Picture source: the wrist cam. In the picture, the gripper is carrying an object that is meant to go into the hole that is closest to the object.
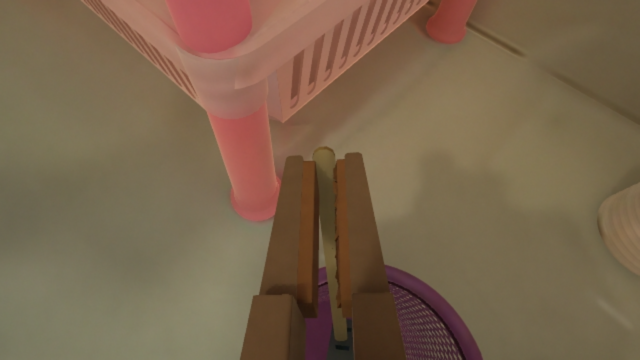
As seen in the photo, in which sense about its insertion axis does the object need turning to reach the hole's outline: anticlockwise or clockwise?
clockwise
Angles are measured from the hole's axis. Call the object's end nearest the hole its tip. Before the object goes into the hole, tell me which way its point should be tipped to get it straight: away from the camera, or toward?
Toward
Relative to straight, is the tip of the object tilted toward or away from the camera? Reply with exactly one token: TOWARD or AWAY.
AWAY
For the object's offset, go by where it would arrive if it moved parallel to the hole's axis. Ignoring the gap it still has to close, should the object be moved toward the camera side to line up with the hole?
Yes
